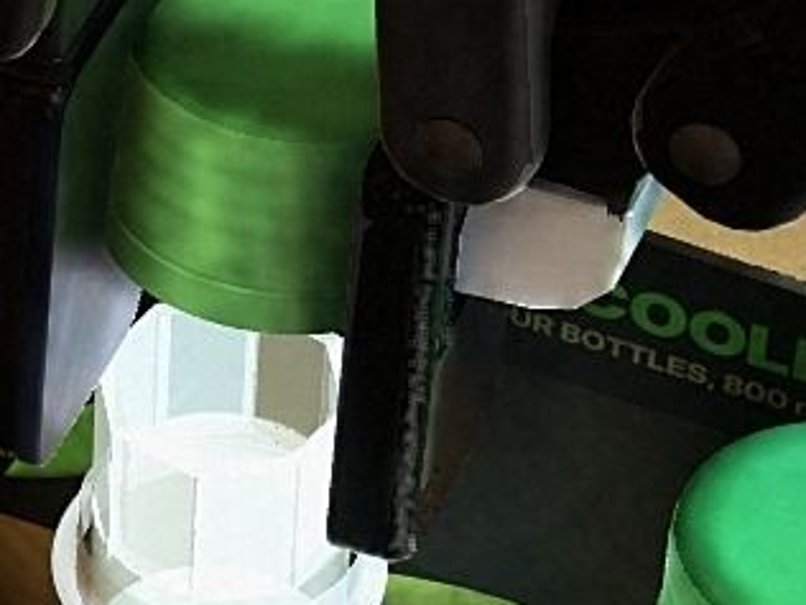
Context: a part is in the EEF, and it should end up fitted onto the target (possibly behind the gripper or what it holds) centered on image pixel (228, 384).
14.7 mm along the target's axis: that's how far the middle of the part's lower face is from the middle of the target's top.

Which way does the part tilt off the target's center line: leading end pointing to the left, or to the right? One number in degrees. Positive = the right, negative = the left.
-4

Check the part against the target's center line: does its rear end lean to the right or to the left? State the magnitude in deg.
4 degrees right

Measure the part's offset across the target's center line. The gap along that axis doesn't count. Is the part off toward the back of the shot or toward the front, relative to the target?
Toward the back

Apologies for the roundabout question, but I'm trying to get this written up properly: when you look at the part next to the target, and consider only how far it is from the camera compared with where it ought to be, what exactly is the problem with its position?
It's too far from the camera

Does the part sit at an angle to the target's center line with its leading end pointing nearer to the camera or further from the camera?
nearer

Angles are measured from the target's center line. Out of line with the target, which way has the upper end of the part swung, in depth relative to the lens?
Away from the lens

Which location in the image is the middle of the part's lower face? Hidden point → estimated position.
[270, 239]

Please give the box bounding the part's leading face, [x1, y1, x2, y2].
[101, 145, 439, 336]

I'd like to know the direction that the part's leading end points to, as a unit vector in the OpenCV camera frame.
[-0.10, 0.81, 0.58]

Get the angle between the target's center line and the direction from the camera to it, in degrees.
45

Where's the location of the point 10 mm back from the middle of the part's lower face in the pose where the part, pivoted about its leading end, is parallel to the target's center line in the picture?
[276, 141]

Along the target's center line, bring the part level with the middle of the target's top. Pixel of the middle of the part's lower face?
[263, 377]
